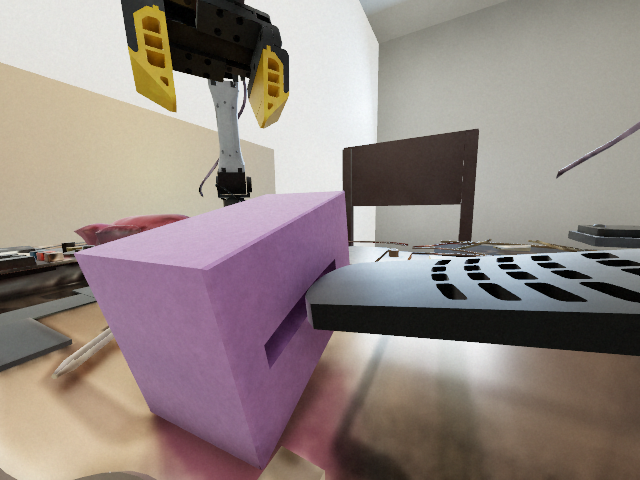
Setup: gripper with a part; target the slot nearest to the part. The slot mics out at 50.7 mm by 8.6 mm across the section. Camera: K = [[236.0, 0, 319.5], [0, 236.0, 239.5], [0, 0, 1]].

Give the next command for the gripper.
Swing the part's rear end 7° down in the image and 4° away from the camera, pivoting on its leading end. Roll it 13° counterclockwise, as seen from its rear end. Move the part 5.0 mm down in the image and 3.2 mm towards the camera. Then slide it straight in.
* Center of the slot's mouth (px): [310, 298]
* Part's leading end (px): [324, 285]
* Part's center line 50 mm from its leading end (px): [501, 284]
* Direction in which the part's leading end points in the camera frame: [-0.90, 0.09, 0.43]
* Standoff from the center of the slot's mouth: 3.2 mm
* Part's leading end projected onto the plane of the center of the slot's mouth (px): [316, 284]
